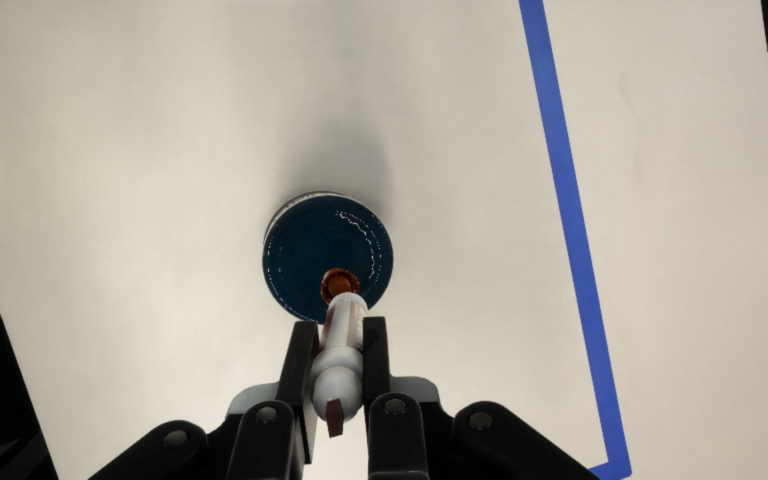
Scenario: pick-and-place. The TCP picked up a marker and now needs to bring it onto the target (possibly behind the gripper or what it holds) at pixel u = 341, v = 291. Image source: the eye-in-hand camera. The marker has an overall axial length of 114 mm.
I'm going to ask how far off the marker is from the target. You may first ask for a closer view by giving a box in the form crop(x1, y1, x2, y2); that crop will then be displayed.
crop(310, 250, 410, 350)
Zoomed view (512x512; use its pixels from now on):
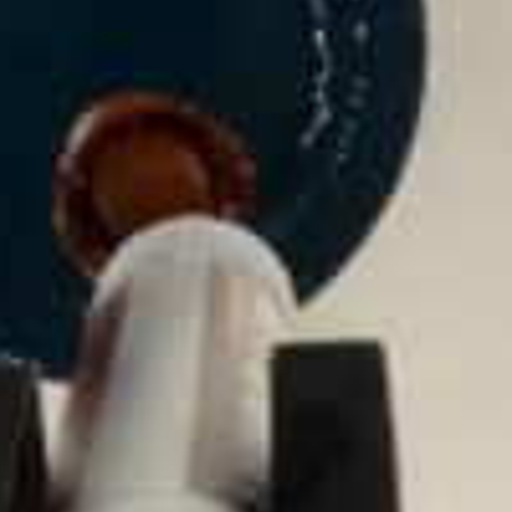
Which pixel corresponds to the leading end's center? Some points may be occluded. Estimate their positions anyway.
(194,315)
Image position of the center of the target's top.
(161,212)
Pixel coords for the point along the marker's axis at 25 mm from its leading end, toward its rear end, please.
(185,387)
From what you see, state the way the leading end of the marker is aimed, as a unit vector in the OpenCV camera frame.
[-0.04, -0.08, 1.00]
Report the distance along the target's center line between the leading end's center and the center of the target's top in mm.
Hard to tell when looking along the axis: roughly 0 to 17 mm. A side view would settle it.
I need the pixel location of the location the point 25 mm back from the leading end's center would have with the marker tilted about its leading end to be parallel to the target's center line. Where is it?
(228,386)
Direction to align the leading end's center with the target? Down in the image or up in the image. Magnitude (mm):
7 mm up
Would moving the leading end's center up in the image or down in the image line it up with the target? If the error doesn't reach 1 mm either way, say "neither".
up
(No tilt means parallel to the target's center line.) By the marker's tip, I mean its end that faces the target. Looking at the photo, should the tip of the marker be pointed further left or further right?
It should be pointed further left.
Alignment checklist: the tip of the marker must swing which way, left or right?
left
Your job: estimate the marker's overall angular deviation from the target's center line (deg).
8
